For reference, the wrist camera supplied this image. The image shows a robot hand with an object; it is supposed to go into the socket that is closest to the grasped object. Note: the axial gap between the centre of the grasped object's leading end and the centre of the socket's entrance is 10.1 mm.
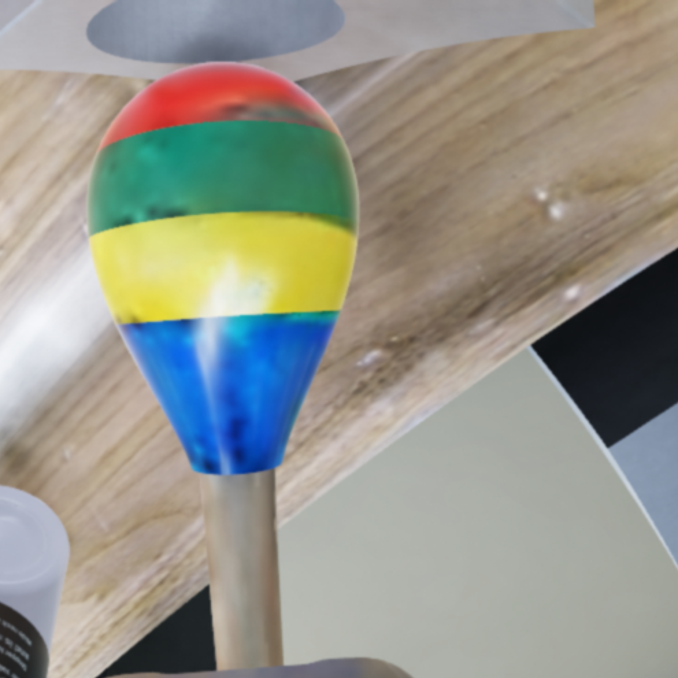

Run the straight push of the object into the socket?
Yes. It's lined up and straight, so guide it straight in.

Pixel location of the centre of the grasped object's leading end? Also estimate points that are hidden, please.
(216, 67)

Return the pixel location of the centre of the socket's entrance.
(215, 26)

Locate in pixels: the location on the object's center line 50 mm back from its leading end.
(226, 290)

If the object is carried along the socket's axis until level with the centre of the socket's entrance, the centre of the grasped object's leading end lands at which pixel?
(214, 26)
